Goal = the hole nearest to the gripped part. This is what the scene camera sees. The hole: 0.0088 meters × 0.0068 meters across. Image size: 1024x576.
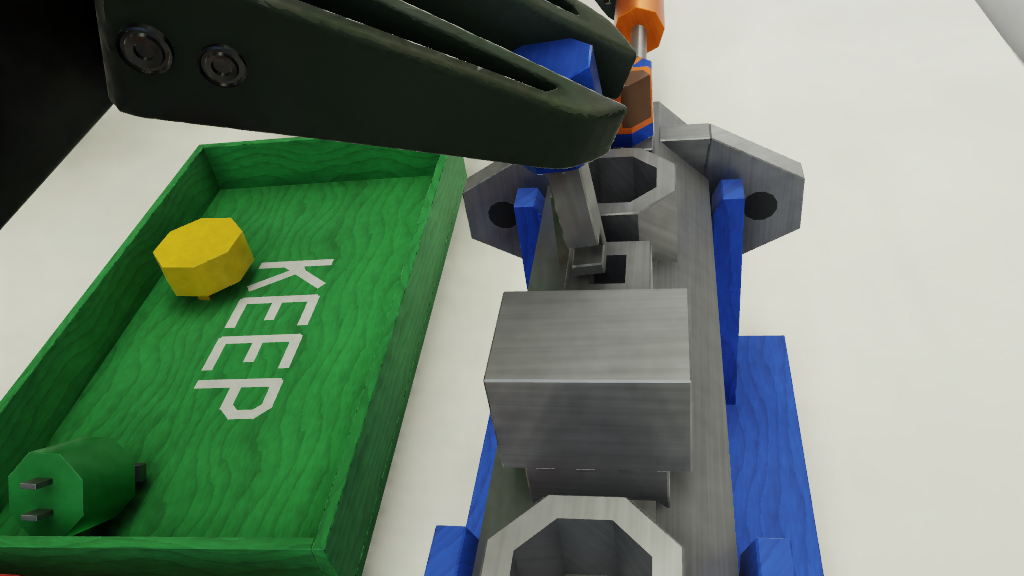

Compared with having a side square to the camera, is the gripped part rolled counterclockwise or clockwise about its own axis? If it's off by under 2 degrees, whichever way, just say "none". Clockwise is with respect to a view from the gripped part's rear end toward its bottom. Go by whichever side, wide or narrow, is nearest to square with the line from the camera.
clockwise

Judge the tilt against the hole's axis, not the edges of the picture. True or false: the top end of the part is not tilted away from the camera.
True

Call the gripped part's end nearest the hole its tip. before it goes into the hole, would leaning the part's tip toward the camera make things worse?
no

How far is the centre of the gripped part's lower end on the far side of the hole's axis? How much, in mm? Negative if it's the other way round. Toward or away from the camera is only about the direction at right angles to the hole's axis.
1.3

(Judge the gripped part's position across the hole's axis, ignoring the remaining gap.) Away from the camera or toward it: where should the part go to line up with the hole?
Toward it

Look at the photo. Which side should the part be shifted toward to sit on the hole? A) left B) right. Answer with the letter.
B

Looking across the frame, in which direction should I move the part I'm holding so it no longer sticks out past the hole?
To the right.

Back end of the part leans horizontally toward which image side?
Left

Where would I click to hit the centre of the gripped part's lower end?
[591, 261]

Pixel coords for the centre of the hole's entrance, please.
[608, 269]

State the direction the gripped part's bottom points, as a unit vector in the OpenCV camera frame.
[0.25, 0.72, 0.65]

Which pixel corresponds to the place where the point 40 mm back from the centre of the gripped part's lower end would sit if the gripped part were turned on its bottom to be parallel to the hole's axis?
[571, 63]

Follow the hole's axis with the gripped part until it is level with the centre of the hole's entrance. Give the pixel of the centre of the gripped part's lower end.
[591, 266]
